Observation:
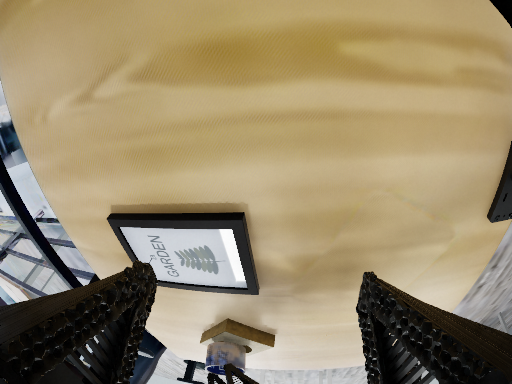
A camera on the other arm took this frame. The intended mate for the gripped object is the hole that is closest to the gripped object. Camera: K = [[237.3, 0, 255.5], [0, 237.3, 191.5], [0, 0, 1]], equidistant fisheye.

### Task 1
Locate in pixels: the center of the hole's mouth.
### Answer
[233, 347]
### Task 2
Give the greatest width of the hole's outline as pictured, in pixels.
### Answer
37
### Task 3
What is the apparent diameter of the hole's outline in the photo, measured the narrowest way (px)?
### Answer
11
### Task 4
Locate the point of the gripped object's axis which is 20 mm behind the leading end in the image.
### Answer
[225, 357]
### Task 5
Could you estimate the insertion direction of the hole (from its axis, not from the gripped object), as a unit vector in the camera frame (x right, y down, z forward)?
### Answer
[0.12, -0.55, 0.83]
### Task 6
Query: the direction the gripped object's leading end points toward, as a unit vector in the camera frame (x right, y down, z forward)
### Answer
[-0.01, -0.50, 0.87]
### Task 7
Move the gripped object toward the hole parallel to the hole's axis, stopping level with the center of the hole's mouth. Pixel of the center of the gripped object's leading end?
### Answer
[227, 343]
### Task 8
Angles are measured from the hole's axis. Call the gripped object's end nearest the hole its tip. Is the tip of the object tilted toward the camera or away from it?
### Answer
away
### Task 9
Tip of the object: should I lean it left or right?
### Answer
Right.
